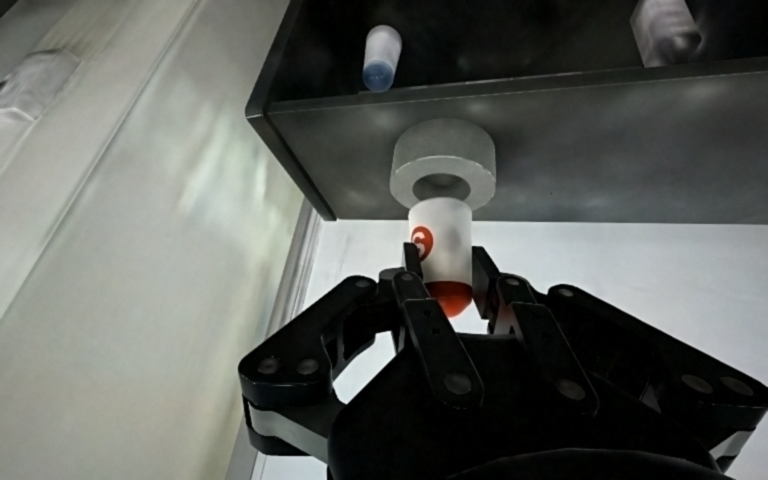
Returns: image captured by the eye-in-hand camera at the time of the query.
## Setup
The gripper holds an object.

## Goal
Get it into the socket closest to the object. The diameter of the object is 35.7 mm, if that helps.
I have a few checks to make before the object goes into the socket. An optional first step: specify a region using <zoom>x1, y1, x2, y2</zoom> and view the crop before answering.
<zoom>300, 160, 570, 430</zoom>
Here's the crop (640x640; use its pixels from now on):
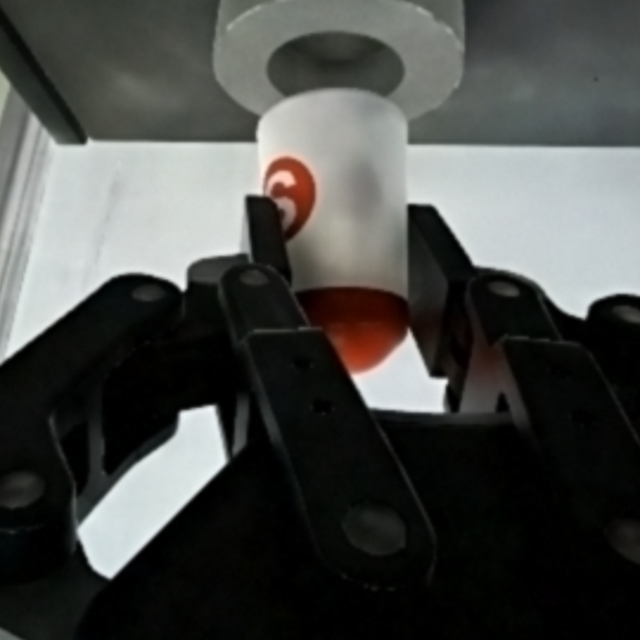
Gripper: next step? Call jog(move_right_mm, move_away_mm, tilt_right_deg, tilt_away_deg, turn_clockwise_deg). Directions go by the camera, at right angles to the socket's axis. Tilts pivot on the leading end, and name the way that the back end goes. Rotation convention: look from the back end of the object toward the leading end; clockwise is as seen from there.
jog(0.2, 10.5, -5, 0, 0)
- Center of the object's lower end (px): (330, 124)
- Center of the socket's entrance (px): (334, 73)
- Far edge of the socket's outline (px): (332, 108)
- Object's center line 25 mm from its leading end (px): (335, 218)
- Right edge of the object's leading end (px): (405, 121)
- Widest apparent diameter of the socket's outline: 138 px
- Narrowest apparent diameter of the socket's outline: 77 px
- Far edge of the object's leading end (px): (328, 158)
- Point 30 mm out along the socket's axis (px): (328, 173)
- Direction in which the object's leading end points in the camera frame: [0.03, -0.90, 0.43]
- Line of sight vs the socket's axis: 56 degrees
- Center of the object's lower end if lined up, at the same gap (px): (330, 145)
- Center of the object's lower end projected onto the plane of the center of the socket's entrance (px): (334, 50)
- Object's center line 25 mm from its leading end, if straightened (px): (324, 219)
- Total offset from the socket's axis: 11 mm
